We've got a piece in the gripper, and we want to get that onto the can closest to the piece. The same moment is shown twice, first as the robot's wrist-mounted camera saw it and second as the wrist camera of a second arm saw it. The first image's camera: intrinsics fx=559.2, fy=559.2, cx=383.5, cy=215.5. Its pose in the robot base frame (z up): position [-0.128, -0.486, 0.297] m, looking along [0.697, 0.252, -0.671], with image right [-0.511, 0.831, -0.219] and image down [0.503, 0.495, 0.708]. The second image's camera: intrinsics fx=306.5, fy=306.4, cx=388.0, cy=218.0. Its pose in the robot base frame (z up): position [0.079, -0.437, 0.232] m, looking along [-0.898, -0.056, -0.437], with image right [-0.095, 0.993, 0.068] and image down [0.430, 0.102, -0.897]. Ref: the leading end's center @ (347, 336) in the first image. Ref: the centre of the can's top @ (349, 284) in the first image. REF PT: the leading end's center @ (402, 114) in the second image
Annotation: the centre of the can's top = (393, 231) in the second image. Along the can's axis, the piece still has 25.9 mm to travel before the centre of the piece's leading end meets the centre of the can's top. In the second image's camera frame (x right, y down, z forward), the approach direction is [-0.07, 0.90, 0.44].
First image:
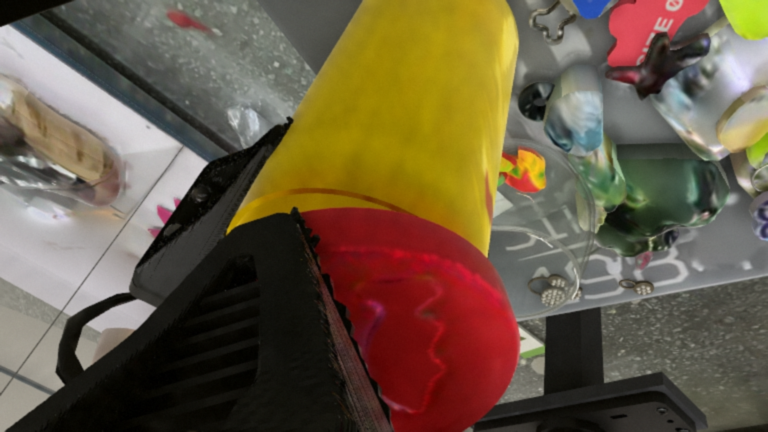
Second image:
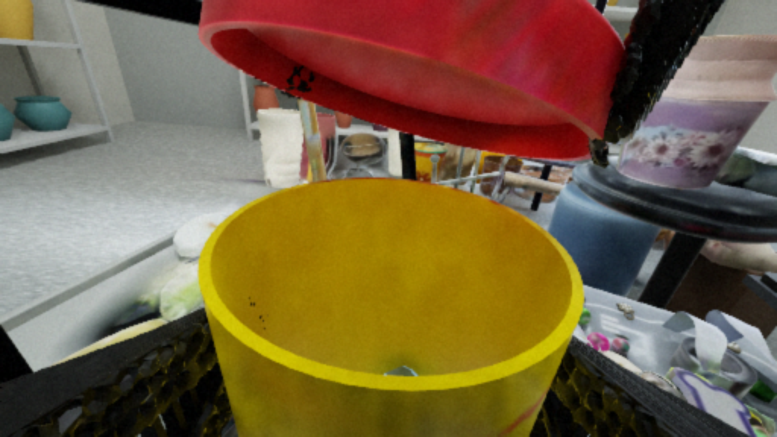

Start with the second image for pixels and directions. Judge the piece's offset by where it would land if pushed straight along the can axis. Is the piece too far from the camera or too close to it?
Too far from the camera, by 14.3 mm.

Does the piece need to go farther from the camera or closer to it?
Closer to the camera, by 14.3 mm.

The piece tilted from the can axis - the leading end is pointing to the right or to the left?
left

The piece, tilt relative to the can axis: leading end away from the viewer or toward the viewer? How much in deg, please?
15.5 deg toward

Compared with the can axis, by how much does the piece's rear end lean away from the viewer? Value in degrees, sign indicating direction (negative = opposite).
15.5

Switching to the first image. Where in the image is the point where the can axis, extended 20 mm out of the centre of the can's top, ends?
(332, 338)

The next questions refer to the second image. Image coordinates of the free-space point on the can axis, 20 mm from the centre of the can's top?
(400, 150)

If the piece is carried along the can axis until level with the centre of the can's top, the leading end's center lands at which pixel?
(394, 208)

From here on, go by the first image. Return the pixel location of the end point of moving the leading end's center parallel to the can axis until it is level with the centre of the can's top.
(369, 263)

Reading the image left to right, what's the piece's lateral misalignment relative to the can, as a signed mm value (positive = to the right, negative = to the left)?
+3.9 mm

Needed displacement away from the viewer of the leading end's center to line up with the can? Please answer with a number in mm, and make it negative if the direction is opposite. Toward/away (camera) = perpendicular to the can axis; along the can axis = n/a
13.7

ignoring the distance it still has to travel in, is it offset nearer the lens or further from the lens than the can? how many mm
nearer the lens, 13.7 mm

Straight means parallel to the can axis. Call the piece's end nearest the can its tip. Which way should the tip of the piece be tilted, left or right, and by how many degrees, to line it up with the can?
Right, 14.6 degrees

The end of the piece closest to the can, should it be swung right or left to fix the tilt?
It should be swung right.

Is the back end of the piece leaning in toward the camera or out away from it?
toward

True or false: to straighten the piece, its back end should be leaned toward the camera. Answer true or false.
false
